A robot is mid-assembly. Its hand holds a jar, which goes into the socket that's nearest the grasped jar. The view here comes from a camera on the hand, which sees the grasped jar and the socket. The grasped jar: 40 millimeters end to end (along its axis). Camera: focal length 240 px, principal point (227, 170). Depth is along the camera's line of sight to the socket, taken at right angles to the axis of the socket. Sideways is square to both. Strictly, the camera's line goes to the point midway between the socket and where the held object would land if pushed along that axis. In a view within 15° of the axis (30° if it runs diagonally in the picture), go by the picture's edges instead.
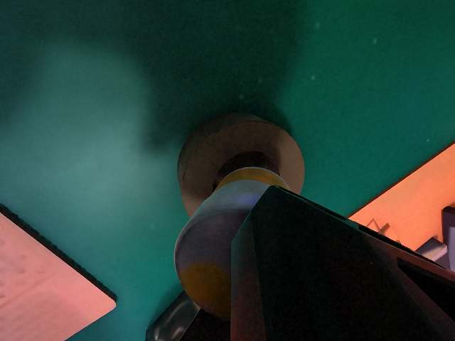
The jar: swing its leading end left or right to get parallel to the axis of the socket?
left

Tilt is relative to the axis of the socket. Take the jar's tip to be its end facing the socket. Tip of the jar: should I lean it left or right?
Left.

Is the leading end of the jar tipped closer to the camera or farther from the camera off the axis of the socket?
farther

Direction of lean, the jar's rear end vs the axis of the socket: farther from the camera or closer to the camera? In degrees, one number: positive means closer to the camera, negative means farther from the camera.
20.9
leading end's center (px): (253, 204)
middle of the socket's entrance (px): (247, 186)
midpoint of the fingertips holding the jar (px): (239, 233)
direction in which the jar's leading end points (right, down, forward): [0.20, -0.30, 0.93]
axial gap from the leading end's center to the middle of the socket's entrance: 15 mm
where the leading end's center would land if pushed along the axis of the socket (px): (240, 187)
